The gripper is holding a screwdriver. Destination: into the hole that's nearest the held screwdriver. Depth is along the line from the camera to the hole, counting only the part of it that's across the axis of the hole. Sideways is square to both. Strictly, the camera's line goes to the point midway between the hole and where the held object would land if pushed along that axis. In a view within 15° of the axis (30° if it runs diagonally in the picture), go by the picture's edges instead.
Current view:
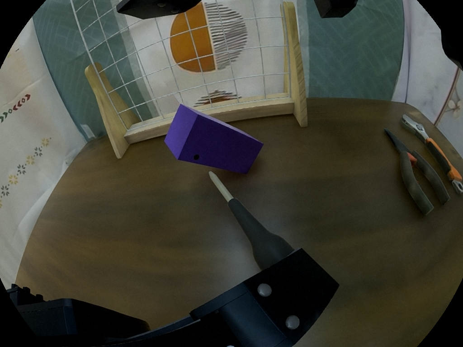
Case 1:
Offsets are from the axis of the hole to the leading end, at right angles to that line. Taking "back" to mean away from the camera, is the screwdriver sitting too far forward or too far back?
too far forward
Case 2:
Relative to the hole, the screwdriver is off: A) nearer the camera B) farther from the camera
A
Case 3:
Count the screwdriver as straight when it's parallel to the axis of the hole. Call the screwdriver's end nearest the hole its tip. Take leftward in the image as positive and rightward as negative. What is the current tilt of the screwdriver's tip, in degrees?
-4°
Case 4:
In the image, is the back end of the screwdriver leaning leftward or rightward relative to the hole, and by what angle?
Leftward, 4°
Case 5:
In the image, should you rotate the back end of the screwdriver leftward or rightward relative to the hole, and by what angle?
Rightward, 4°
